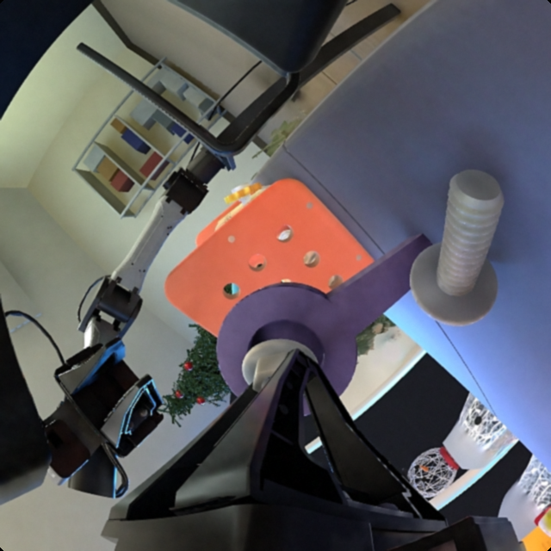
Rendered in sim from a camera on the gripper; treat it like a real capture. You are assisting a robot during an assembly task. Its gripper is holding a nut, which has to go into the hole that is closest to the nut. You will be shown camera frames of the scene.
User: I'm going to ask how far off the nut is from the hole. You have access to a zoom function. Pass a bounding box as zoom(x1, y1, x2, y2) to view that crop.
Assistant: zoom(220, 280, 390, 450)
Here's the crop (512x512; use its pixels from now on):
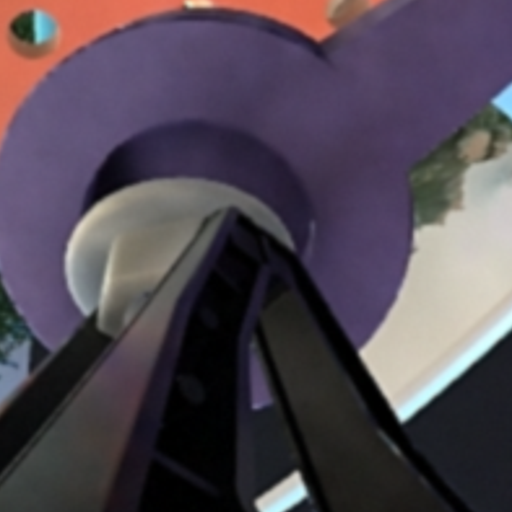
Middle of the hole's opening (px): (195,233)
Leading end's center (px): (181,266)
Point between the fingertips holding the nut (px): (185,290)
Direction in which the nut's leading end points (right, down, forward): [0.03, -0.37, 0.93]
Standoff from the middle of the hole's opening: 9.2 mm
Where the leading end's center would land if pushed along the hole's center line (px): (187,244)
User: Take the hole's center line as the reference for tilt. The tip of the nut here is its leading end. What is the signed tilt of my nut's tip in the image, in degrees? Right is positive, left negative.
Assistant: -10.3°
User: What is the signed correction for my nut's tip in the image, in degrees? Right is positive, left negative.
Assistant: 10.3°
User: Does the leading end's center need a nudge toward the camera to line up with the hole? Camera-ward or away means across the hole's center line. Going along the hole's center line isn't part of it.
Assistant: Yes
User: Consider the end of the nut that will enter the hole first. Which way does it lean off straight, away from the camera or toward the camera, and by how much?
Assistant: Toward the camera, 17.6°
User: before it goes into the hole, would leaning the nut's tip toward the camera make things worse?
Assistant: yes
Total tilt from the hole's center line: 20.3°
